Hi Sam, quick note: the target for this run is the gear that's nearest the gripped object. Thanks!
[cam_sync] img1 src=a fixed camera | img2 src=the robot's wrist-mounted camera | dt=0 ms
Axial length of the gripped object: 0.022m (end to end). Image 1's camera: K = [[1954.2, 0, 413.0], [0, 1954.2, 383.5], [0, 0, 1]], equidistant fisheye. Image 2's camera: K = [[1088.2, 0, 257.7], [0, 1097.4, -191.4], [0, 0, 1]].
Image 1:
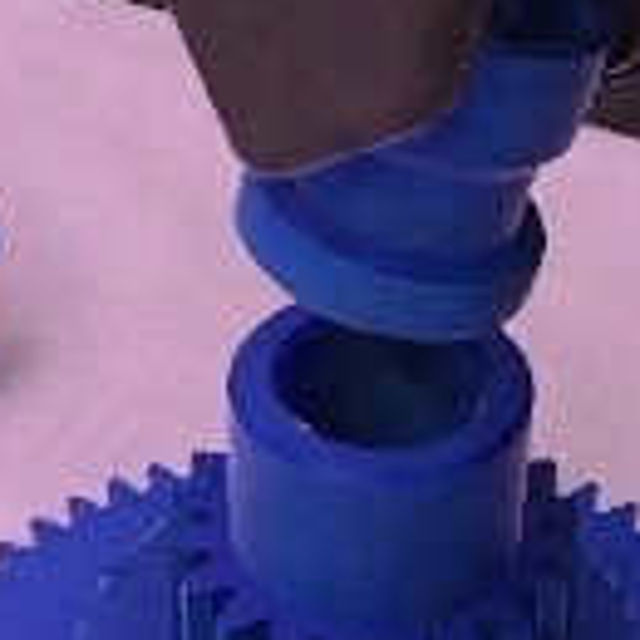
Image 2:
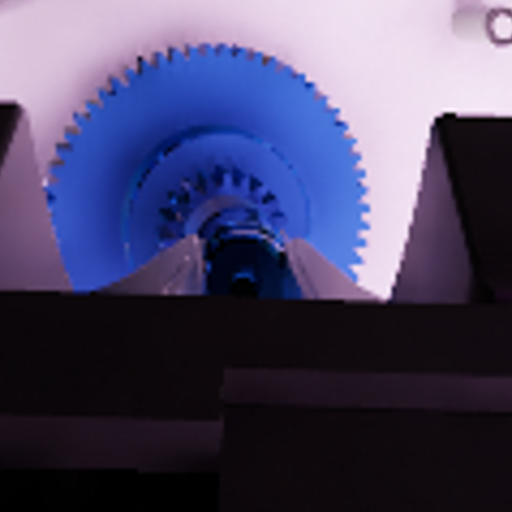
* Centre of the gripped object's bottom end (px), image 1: [381, 250]
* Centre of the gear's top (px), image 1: [381, 373]
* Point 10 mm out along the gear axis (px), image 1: [389, 207]
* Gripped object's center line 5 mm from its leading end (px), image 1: [410, 162]
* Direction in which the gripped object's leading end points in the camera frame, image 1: [-0.28, 0.77, 0.58]
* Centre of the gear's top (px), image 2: [237, 257]
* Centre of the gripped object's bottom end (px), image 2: [245, 272]
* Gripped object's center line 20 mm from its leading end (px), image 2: [243, 289]
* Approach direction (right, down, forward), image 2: [-0.20, 0.16, 0.97]
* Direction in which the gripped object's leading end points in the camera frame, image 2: [0.01, 0.29, 0.96]
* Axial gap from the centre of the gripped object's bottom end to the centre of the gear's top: 7.2 mm
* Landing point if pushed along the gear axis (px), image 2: [237, 260]
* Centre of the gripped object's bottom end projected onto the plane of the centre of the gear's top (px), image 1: [376, 368]
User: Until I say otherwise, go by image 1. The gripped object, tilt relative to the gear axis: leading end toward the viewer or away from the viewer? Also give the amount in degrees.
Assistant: Toward, 3°
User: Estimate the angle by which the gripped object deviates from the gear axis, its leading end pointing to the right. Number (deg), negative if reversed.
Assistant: -13
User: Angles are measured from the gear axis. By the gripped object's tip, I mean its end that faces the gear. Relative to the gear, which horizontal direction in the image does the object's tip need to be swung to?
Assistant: Right
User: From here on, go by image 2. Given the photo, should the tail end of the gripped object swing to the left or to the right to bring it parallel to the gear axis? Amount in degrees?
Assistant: Right, 12°
